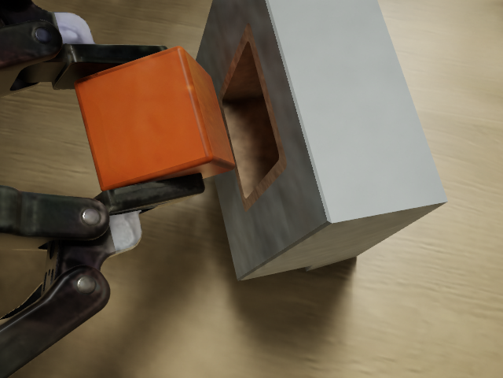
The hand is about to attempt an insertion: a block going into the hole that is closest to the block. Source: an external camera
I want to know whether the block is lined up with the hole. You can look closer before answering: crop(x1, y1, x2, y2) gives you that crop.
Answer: crop(0, 0, 290, 290)
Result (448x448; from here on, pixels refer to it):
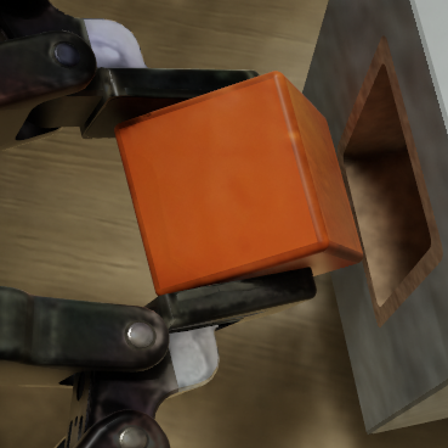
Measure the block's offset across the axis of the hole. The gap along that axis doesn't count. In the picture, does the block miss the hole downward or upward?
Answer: It misses upward in the picture.
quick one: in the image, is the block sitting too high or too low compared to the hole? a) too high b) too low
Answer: a
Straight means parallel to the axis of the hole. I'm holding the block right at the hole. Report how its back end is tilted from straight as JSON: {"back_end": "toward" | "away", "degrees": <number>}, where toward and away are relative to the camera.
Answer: {"back_end": "away", "degrees": 25.7}
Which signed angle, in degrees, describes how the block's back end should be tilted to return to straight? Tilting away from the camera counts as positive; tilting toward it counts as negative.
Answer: -25.7°
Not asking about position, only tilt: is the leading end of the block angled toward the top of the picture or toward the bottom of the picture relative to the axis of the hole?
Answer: up
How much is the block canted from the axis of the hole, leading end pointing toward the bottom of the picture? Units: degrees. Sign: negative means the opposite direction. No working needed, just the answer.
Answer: -10.8
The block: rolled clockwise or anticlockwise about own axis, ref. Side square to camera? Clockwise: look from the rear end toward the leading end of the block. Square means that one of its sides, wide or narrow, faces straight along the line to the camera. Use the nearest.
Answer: anticlockwise
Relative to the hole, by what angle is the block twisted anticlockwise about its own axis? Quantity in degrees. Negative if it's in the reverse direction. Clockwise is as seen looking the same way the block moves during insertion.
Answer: -11.3
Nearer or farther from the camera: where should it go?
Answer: nearer
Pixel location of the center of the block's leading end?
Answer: [328, 174]
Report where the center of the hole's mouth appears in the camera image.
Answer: [381, 194]
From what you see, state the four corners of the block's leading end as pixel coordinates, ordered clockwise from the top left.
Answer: [281, 66], [326, 114], [366, 261], [329, 248]
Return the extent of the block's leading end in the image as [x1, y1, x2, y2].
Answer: [281, 66, 366, 261]
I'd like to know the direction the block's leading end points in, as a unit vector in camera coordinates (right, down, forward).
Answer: [0.95, -0.27, -0.15]
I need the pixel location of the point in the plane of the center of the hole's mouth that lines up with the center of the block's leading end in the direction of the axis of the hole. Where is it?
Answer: [374, 169]
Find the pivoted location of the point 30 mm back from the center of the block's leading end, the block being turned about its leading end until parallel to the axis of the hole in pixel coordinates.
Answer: [195, 187]
